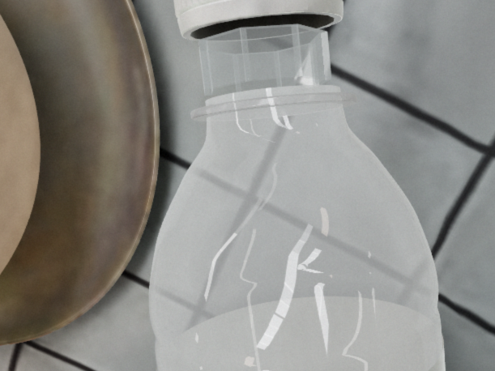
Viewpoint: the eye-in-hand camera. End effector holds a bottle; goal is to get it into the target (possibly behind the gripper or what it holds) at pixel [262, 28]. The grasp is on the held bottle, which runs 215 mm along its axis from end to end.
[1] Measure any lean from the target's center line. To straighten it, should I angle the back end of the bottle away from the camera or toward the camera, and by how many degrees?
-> Away from the camera, 5 degrees
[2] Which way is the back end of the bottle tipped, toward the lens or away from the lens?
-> Toward the lens
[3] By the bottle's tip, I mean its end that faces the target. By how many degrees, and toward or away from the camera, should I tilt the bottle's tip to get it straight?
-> 5 degrees, toward the camera.
